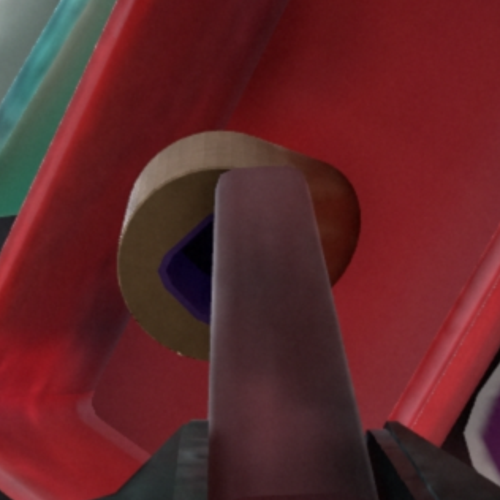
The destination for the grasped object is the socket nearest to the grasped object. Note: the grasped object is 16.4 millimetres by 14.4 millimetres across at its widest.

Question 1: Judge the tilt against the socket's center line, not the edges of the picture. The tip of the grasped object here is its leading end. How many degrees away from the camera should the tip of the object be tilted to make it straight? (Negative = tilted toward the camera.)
-2°

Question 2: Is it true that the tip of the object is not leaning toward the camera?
Yes

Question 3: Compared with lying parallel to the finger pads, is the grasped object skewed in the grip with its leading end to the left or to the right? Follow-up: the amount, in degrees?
right, 1°

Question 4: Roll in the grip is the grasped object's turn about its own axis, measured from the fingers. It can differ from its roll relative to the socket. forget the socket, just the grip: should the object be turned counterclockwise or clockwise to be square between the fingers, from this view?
clockwise

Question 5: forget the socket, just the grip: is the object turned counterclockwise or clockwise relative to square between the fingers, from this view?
counterclockwise

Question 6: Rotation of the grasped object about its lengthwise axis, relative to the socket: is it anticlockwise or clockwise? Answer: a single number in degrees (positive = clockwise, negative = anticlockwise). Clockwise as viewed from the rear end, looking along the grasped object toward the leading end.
+40

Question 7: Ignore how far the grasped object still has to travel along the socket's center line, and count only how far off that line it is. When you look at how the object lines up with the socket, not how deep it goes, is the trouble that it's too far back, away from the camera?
No

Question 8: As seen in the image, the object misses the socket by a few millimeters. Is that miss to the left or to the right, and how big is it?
To the right, 8.0 mm

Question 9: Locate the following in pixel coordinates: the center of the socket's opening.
(220, 268)

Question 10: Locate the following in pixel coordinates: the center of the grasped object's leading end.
(262, 206)

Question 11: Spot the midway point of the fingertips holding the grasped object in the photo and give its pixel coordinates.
(285, 444)

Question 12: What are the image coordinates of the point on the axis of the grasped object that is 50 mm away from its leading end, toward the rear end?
(271, 301)

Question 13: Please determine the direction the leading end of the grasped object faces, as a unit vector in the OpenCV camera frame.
[0.02, -0.42, 0.91]

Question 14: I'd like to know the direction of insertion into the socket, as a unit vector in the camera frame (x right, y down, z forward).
[0.02, -0.45, 0.89]

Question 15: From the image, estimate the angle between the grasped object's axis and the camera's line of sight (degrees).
16°

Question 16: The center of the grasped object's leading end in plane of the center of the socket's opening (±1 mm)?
yes

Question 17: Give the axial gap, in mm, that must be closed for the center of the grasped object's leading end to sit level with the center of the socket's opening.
0.7 mm

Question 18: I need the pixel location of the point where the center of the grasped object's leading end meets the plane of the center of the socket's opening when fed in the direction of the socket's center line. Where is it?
(262, 205)

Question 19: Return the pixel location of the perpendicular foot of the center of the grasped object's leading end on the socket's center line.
(220, 270)
